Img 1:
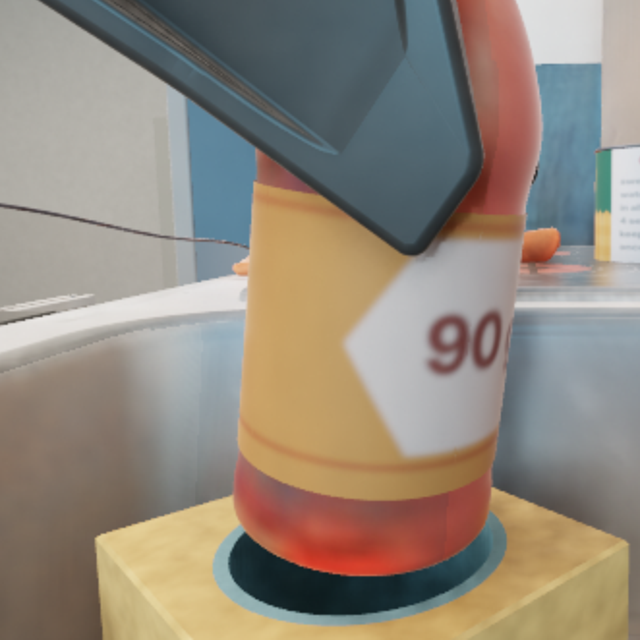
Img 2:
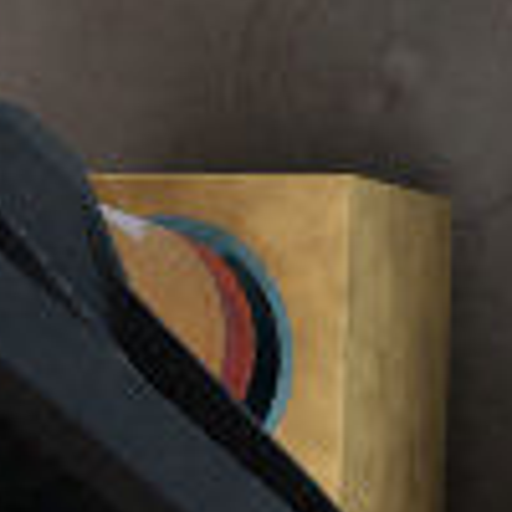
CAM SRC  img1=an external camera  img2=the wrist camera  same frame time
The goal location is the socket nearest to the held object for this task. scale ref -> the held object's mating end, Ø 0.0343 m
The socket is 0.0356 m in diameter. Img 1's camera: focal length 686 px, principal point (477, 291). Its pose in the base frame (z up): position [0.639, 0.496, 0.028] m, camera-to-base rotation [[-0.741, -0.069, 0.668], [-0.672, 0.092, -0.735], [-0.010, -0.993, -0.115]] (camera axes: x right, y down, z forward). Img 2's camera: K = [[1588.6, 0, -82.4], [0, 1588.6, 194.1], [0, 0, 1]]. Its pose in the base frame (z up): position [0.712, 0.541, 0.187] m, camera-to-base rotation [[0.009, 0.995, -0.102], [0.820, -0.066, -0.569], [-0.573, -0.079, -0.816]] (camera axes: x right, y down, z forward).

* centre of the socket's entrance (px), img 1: (364, 540)
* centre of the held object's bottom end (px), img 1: (363, 509)
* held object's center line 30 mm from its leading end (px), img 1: (384, 295)
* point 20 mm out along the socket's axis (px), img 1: (360, 398)
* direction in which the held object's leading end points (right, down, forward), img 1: [-0.12, 0.98, 0.17]
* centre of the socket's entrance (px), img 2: (161, 354)
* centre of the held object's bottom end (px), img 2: (147, 353)
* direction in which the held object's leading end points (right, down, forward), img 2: [0.60, 0.21, 0.77]
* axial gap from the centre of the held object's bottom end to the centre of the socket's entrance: 4.5 mm
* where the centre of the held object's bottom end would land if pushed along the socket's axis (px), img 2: (162, 353)
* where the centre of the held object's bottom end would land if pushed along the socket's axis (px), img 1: (364, 540)

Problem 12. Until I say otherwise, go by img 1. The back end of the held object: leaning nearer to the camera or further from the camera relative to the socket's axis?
nearer

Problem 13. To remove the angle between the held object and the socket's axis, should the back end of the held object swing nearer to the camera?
no

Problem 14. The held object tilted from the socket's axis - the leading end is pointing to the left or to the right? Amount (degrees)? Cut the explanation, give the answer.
left, 7 degrees

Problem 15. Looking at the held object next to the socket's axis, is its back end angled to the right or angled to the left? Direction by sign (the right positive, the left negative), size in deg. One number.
7
